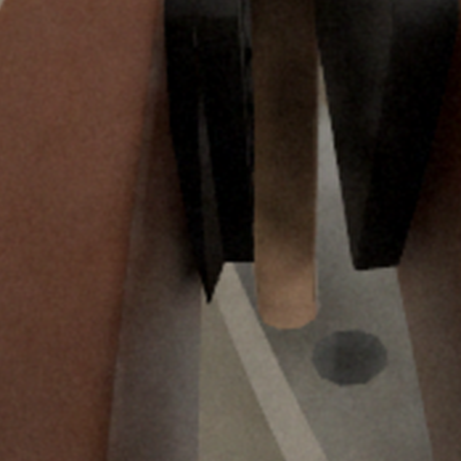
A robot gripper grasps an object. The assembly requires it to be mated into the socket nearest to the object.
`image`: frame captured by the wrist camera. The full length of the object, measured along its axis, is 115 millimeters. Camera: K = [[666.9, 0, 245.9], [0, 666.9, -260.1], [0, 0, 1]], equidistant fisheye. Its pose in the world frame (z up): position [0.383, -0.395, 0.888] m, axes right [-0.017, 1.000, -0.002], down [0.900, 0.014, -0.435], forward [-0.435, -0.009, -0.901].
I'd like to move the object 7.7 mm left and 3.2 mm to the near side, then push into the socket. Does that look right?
No. That move goes the wrong way. Swing the object's tail end 9° to the near side, pivoting on its leading end. Shift the object 7.7 mm right and 3.2 mm to the near side. Then slide it straight in.
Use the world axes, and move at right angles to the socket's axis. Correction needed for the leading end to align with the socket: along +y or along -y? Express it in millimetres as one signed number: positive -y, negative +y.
-7.3
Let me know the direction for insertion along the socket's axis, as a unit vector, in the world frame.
[0.87, 0.04, -0.50]
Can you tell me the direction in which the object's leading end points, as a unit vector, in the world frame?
[0.94, 0.05, -0.35]
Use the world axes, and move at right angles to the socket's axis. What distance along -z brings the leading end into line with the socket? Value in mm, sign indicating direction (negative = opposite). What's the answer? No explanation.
-3.7
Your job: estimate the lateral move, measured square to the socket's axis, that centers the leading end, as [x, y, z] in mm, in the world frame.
[1.7, 7.3, 3.7]
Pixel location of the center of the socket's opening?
[350, 357]
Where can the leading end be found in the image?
[288, 309]
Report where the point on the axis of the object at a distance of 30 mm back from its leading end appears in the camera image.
[283, 104]
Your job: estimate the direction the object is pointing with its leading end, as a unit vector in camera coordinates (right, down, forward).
[0.04, 0.99, -0.09]
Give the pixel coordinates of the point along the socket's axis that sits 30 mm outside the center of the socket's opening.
[366, 196]
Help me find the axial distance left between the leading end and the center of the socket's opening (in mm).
6.3 mm
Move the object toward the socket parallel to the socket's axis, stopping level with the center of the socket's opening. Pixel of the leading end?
[288, 336]
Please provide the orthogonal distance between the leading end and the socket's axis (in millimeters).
8.3 mm
